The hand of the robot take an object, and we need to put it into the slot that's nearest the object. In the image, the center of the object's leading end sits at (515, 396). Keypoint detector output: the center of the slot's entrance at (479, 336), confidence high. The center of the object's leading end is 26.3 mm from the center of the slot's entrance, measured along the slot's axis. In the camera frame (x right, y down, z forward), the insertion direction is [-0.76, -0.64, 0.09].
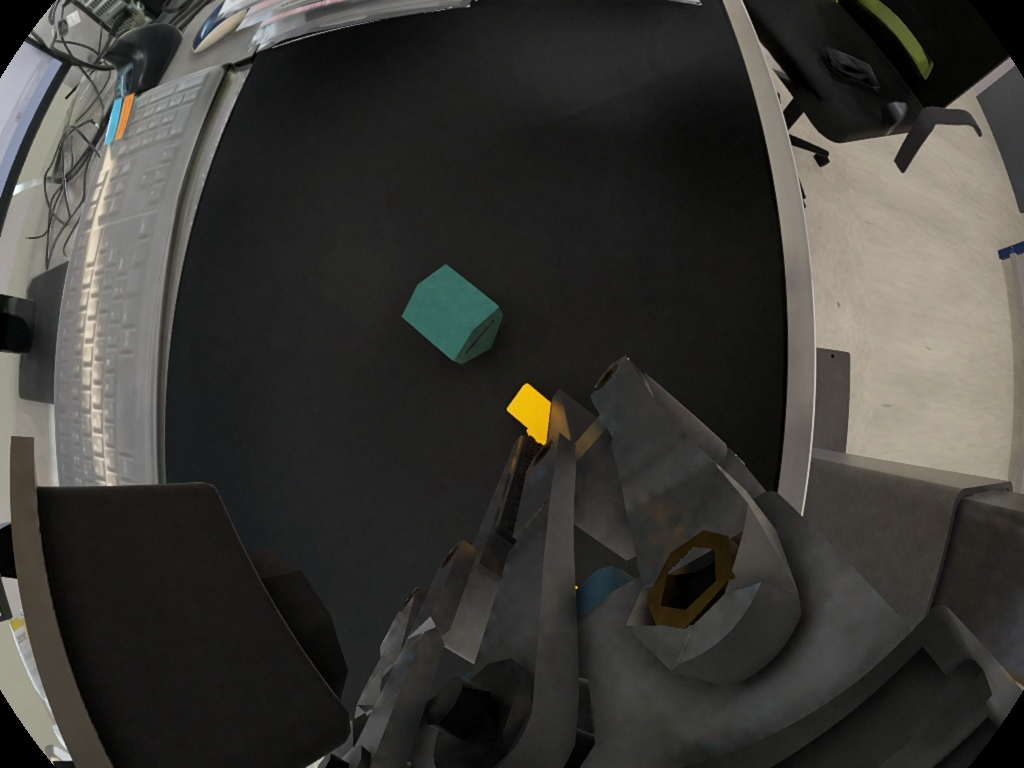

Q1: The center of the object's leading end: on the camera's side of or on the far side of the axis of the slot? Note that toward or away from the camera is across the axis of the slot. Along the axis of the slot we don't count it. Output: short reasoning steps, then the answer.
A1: Leading end at (515, 396), slot at (479, 336)
Gap along the axis ≈ 26.3 mm
Pushed straight in, it lands at (466, 355)
Its miss has a component of 1.6 px away from the camera
Scale that way ≈ 0.54 px/mm
Offset = 1.6 / 0.54 = 3.0 mm
=> Far side
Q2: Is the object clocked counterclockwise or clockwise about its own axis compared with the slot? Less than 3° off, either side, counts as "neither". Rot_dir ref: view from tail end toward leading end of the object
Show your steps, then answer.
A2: Across its leading end, its midline runs from (506, 409) to (525, 383)
Matched to the slot, that would run from (503, 411) to (527, 382)
So it's rolled about 32° counterclockwise
=> Counterclockwise
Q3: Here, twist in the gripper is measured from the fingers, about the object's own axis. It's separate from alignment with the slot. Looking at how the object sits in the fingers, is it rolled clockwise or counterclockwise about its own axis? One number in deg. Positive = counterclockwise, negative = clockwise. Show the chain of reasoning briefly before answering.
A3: Across its leading end, its midline runs from (506, 409) to (525, 383)
Square in the fingers, that would run from (504, 410) to (527, 382)
So it's rolled about 20° counterclockwise
=> 20
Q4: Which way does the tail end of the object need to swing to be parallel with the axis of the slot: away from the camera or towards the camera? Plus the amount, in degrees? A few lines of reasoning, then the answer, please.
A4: If it were straight, the object would be seen about 86° from end-on
It's seen about 83° from end-on
Its tail end leans 86 - 83 = 3° towards the camera, so its leading end points away from the camera
=> Away, 3°
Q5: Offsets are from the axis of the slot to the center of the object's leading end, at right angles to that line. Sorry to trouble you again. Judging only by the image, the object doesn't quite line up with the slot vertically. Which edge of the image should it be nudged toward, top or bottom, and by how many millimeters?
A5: Top, 9.0 mm
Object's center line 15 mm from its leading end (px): (544, 421)
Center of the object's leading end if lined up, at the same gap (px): (529, 379)
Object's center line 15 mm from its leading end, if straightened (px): (544, 421)
